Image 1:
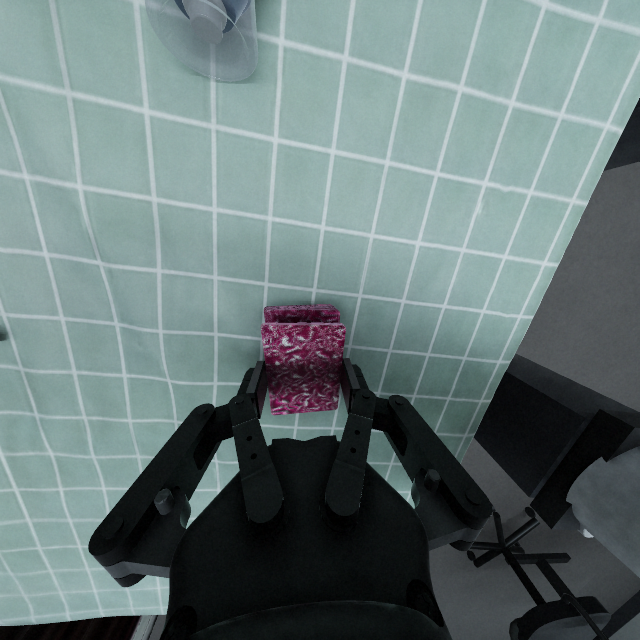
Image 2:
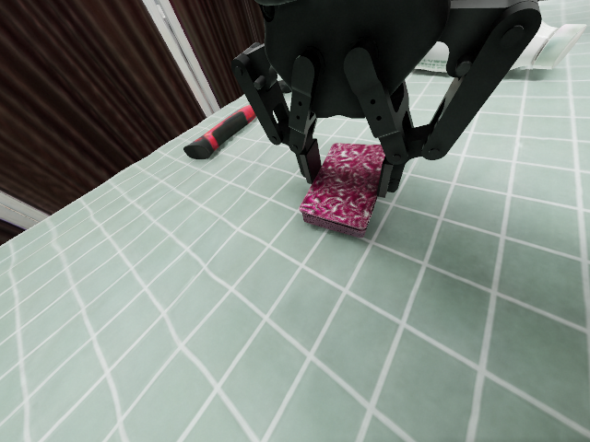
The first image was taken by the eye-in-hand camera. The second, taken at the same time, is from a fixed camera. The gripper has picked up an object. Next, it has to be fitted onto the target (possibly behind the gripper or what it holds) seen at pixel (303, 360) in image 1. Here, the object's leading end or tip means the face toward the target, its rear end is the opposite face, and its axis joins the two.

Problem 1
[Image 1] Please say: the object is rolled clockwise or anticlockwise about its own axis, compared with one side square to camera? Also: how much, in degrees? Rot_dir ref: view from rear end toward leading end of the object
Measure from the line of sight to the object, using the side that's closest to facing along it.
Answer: anticlockwise, 1 degree
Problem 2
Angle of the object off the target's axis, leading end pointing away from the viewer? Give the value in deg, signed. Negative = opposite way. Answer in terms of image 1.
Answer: -10
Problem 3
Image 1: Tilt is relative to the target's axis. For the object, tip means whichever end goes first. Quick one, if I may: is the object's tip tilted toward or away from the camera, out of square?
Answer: Toward
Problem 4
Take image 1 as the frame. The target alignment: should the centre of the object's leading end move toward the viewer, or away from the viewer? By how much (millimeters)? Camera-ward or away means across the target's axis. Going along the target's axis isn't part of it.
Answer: toward, 2.8 mm
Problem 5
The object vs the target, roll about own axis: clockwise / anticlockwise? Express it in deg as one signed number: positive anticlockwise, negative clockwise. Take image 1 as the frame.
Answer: 0
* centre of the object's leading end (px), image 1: x=304, y=370
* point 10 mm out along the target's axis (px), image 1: x=303, y=366
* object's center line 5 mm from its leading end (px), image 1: x=304, y=375
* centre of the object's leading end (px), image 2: x=346, y=181
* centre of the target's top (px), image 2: x=346, y=188
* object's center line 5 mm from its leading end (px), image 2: x=346, y=177
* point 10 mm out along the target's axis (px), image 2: x=347, y=180
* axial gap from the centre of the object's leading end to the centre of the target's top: 11.2 mm
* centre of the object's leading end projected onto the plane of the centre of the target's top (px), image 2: x=346, y=190
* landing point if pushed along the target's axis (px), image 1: x=303, y=363
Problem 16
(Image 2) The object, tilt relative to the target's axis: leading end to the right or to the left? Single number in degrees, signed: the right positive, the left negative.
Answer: +3
